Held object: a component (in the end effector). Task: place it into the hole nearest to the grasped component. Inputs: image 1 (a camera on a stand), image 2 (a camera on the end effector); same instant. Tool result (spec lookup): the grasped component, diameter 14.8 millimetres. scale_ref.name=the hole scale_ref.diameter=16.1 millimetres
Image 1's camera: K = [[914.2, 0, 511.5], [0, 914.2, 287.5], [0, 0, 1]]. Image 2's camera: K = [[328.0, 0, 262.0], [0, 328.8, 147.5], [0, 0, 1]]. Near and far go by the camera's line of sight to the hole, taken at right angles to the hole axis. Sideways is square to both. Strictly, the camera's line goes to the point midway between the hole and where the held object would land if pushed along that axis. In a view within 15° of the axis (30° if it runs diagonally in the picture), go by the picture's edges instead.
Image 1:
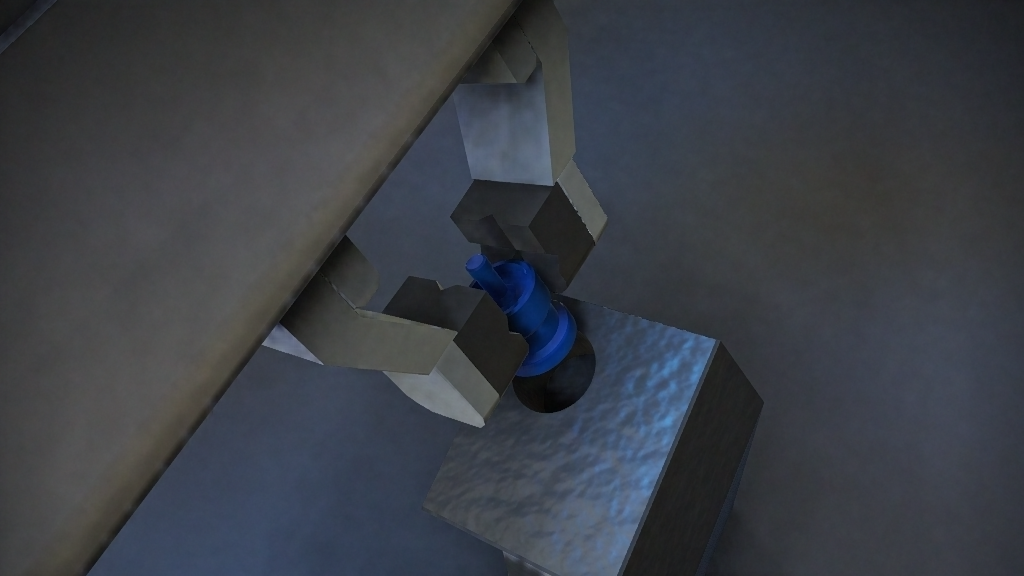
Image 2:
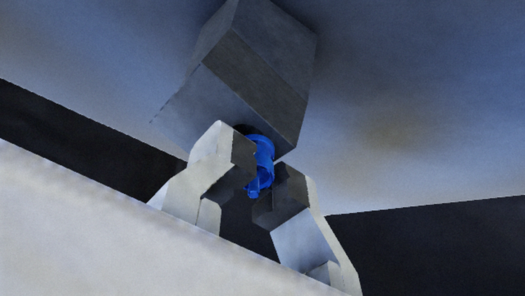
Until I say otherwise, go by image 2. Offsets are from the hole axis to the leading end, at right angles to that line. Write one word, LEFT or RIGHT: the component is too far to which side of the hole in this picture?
RIGHT
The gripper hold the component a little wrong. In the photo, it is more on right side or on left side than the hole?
Right side
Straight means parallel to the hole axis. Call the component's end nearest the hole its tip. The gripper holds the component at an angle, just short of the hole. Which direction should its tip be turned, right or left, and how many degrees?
Right, 14 degrees
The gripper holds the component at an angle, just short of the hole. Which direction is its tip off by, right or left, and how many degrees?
Left, 14 degrees
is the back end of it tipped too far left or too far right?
right
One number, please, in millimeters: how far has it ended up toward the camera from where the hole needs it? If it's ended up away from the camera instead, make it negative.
+1 mm
